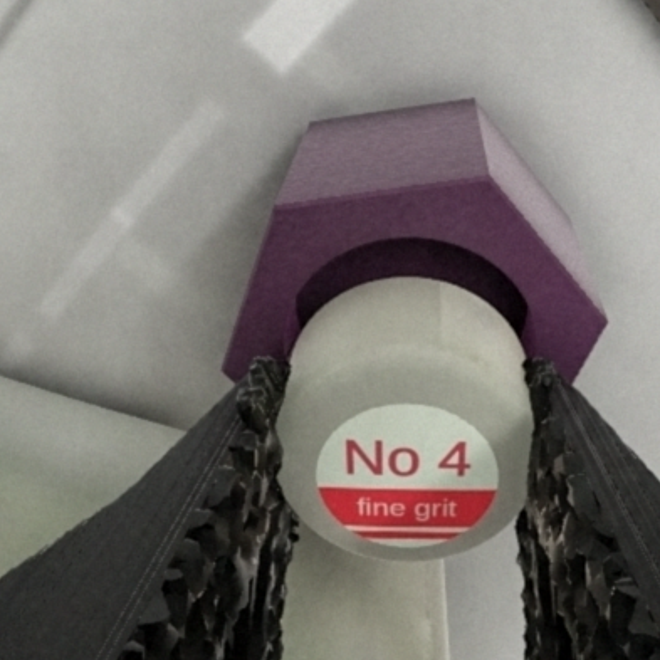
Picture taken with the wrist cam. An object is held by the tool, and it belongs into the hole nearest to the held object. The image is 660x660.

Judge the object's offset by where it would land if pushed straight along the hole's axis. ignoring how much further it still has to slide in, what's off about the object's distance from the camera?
it's too far

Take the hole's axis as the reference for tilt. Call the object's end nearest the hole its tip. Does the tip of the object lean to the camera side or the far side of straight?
It leans to the far side, by 4.5°.
